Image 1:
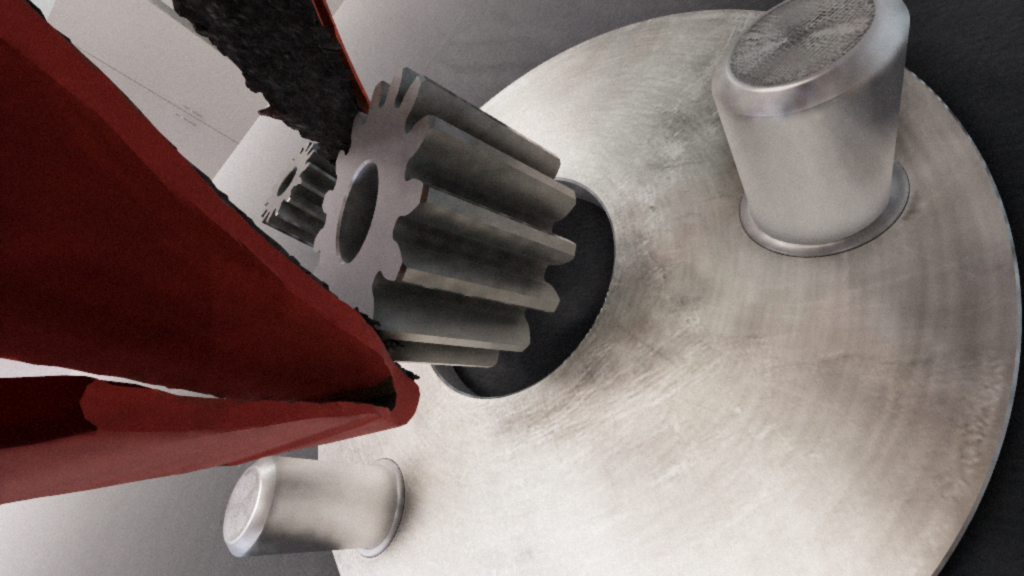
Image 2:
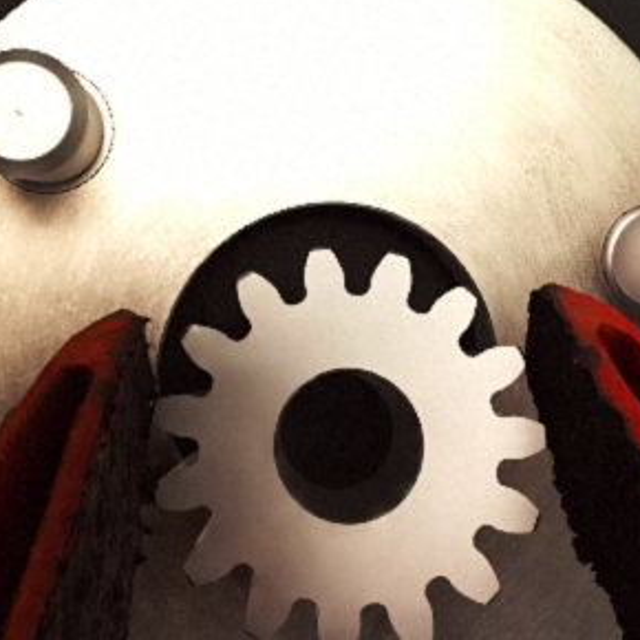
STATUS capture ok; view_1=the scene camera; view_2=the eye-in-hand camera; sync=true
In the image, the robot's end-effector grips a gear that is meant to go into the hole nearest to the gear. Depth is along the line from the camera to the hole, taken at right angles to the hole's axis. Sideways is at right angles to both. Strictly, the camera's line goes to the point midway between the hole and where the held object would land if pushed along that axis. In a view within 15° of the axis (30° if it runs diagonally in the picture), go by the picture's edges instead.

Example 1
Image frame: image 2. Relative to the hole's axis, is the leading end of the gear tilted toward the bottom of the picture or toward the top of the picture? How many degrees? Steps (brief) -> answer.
Leading end at (336, 429)
20 mm back along its center line: (345, 440)
If it were straight, that would be at (374, 478)
The difference has a component of 37.5 px toward the top of the picture
At about 8.98 px/mm, that's 37.5 / 8.98 = 4.2 mm
Its back end leans asin(4.2 / 20) = 12° that way, so its leading end points toward the bottom of the picture
=> 12° down
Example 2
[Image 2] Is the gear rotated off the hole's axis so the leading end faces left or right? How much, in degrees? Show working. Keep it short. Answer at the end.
Leading end at (336, 429)
20 mm back along its center line: (345, 440)
If it were straight, that would be at (374, 478)
The difference has a component of 27.2 px left
At about 8.76 px/mm, that's 27.2 / 8.76 = 3.1 mm
Its back end leans asin(3.1 / 20) = 9° that way, so its leading end points right
=> 9° right
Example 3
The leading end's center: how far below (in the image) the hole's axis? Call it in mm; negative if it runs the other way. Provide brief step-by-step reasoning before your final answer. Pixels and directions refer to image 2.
Leading end at (336, 429), hole at (333, 376)
Gap along the axis ≈ 10.3 mm
Pushed straight in, it lands at (321, 410)
Its miss has a component of 33.5 px toward the bottom of the picture
Scale that way ≈ 6.82 px/mm
Offset = 33.5 / 6.82 = 4.9 mm
=> 4.9
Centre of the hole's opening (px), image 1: (503, 277)
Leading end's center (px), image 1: (490, 253)
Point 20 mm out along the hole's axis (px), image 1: (434, 231)
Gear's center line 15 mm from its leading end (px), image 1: (419, 231)
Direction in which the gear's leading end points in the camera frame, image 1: [0.74, 0.18, 0.64]
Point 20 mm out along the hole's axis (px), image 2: (367, 410)
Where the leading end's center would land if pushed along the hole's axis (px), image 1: (522, 276)
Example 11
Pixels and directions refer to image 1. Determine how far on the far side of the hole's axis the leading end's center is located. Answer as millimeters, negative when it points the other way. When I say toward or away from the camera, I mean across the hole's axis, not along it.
-4.6
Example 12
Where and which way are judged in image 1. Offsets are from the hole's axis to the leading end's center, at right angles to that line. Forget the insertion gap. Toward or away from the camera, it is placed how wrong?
Too much toward the camera
